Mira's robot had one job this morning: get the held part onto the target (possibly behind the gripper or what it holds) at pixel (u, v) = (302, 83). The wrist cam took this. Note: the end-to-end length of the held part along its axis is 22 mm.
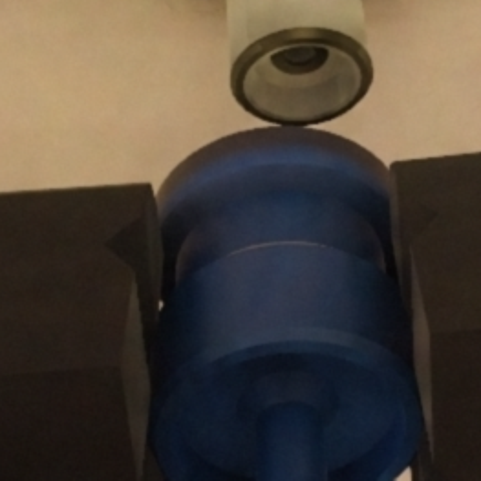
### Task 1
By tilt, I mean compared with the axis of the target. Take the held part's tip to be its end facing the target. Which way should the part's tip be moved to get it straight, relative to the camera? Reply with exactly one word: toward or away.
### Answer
toward
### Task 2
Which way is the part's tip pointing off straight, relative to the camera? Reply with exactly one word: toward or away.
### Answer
away
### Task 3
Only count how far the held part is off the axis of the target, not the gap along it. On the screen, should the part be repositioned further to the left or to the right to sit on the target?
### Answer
It should be repositioned further to the right.
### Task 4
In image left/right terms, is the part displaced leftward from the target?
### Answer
Yes
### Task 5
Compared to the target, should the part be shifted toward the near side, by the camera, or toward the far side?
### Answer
Toward the near side, 3.8 mm.
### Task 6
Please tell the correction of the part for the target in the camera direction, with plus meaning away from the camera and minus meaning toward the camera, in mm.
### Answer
-3.8 mm
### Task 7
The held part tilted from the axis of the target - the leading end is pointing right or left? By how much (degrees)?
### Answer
right, 1°
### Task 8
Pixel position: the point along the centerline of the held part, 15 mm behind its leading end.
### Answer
[289, 438]
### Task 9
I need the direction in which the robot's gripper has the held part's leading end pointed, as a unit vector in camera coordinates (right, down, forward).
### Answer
[-0.10, -0.51, 0.85]
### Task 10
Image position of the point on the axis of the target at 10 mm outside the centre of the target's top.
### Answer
[317, 226]
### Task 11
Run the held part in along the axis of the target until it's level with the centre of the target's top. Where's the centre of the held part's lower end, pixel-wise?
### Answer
[270, 128]
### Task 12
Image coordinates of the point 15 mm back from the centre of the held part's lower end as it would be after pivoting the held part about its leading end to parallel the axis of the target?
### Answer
[299, 476]
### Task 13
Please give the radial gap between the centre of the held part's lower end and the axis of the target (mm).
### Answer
4.4 mm
